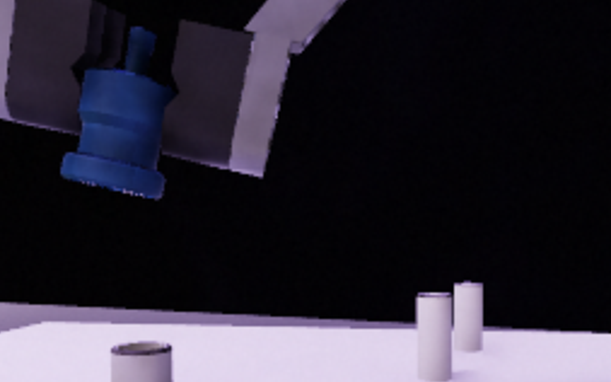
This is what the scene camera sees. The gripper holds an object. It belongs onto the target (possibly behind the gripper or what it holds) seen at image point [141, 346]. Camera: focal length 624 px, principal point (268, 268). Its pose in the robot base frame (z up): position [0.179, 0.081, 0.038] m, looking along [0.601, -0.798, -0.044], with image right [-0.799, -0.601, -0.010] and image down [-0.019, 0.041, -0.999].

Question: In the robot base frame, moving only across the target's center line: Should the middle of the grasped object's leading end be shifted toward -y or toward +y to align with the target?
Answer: -y

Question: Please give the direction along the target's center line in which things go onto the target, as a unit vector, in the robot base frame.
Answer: [0.00, 0.00, -1.00]

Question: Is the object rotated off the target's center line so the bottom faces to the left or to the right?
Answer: Left

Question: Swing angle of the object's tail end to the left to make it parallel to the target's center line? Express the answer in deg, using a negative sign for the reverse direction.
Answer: 13

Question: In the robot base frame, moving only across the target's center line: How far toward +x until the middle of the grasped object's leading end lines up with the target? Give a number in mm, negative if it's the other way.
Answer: -4.3

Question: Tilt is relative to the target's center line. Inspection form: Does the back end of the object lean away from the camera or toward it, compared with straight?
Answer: The back end leans 3° toward the camera.

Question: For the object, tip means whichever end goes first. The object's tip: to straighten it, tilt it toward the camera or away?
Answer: Toward, by 3°.

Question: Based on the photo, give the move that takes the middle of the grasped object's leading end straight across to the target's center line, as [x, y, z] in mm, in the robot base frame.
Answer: [-4.3, -1.1, 0.0]

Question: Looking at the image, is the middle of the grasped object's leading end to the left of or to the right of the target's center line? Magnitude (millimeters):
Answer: Left, 3.6 mm

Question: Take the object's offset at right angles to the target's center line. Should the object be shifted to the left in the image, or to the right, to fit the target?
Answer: It should be shifted to the right.

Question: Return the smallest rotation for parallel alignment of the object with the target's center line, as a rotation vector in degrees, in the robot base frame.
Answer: [-7, 11, 0]
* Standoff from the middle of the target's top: 21.5 mm
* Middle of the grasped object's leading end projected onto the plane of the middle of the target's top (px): (114, 344)
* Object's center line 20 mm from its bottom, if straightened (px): (108, 40)
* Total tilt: 13°
